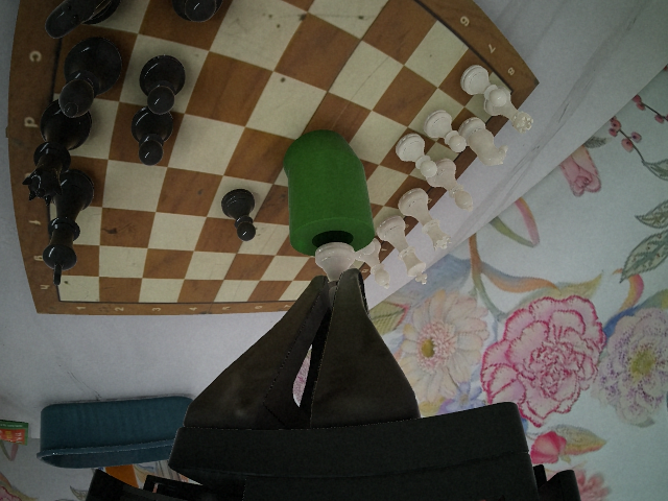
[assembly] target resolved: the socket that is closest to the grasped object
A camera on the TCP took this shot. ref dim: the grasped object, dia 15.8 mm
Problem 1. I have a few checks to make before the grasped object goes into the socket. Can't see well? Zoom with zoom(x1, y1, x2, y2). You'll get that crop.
zoom(270, 210, 380, 320)
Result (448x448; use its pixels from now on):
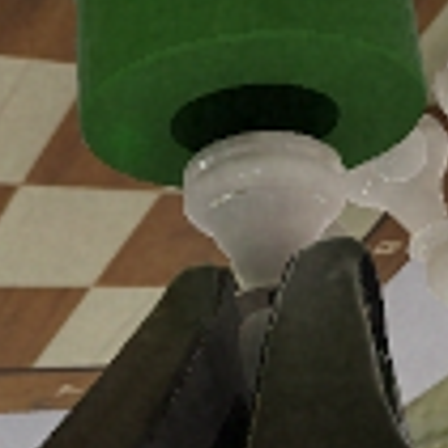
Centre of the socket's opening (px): (254, 123)
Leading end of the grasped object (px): (263, 170)
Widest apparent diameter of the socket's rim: 171 px
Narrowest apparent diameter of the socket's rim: 74 px
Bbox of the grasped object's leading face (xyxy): [182, 128, 342, 208]
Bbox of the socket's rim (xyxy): [168, 83, 339, 158]
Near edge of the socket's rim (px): (250, 83)
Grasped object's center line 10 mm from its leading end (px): (270, 260)
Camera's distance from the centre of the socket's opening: 13.3 cm
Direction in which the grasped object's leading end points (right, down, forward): [-0.07, -0.86, 0.50]
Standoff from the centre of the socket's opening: 3 mm
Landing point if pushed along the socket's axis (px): (260, 141)
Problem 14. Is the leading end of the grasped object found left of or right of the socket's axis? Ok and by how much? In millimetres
0 mm
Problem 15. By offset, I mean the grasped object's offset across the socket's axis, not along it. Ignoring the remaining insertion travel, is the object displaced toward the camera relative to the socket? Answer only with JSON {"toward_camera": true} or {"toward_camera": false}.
{"toward_camera": false}
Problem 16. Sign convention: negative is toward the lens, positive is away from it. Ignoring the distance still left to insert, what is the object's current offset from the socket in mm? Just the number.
4
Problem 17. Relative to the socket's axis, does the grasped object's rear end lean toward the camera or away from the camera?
Toward
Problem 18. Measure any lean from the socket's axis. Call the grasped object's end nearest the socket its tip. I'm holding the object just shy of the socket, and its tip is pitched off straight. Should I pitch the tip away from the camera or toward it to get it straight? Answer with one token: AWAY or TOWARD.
TOWARD
